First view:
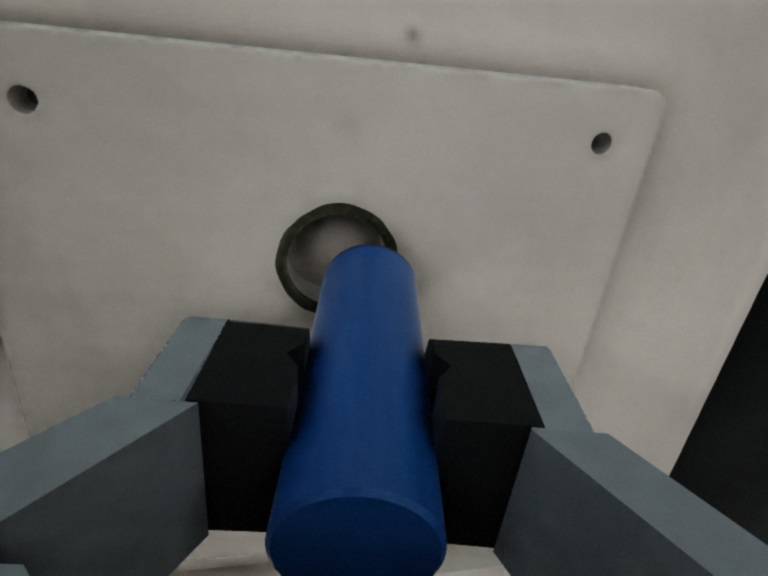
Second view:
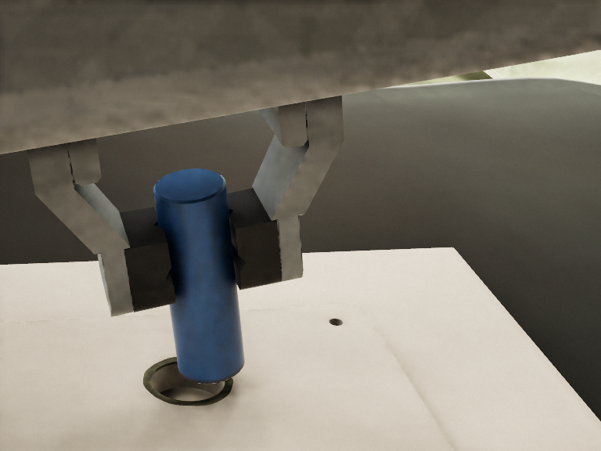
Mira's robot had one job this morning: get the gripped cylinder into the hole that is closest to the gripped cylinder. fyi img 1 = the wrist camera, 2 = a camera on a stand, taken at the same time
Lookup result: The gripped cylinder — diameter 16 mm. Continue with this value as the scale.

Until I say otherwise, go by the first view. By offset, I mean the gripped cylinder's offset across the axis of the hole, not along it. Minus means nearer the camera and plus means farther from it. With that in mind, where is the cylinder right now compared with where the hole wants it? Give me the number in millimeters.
+3.4 mm
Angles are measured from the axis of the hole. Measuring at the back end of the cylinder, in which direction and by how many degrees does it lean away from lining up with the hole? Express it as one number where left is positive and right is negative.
+10°
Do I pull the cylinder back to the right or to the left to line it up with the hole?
left
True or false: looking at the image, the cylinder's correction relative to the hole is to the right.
False
